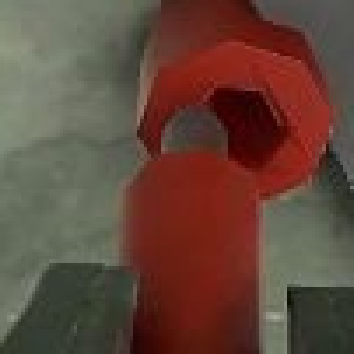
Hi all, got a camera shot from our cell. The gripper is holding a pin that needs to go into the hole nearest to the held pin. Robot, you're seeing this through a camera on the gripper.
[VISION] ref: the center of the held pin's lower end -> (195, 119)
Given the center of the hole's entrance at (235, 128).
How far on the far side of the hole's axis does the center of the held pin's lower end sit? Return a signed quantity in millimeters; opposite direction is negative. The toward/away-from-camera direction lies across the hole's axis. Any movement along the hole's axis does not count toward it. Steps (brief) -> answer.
Leading end at (195, 119), hole at (235, 128)
Gap along the axis ≈ 1.2 mm
Pushed straight in, it lands at (195, 112)
Its miss has a component of 15.7 px closer to the camera
Scale that way ≈ 8.97 px/mm
Offset = 15.7 / 8.97 = 1.8 mm
So: -1.8

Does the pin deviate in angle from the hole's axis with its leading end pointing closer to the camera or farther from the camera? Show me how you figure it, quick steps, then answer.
If it were straight, the pin would be seen about 31° from end-on
It's seen about 35° from end-on
Its tail end leans 35 - 31 = 4° farther from the camera, so its leading end points closer to the camera
So: Closer

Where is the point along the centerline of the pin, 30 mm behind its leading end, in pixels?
(189, 327)

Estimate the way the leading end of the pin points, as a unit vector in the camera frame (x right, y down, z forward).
[0.03, -0.67, 0.74]

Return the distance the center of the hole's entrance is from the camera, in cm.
17.5 cm

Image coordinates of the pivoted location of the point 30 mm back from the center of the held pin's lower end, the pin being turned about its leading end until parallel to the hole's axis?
(191, 307)
